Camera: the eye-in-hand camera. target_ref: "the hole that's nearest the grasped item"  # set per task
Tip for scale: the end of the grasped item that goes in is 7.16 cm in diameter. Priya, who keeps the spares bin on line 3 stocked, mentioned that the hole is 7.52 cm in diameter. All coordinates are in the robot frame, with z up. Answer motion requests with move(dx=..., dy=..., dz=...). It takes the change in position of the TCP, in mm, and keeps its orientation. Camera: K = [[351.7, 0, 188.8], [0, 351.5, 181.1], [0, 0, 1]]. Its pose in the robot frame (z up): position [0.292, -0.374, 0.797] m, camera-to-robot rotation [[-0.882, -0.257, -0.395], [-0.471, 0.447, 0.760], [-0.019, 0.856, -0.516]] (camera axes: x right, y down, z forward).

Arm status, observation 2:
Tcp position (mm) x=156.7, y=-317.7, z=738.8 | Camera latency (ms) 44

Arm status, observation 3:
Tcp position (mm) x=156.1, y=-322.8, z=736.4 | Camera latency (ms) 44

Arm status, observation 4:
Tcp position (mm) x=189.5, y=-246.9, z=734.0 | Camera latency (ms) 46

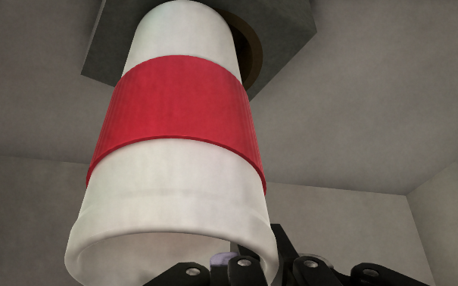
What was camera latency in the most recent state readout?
46 ms

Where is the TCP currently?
x=189.5, y=-246.9, z=734.0

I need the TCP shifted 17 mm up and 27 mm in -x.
move(dx=-27.0, dy=0.0, dz=17.0)

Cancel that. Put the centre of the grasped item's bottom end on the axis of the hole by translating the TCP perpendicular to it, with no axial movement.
move(dx=-18.0, dy=9.0, dz=0.0)
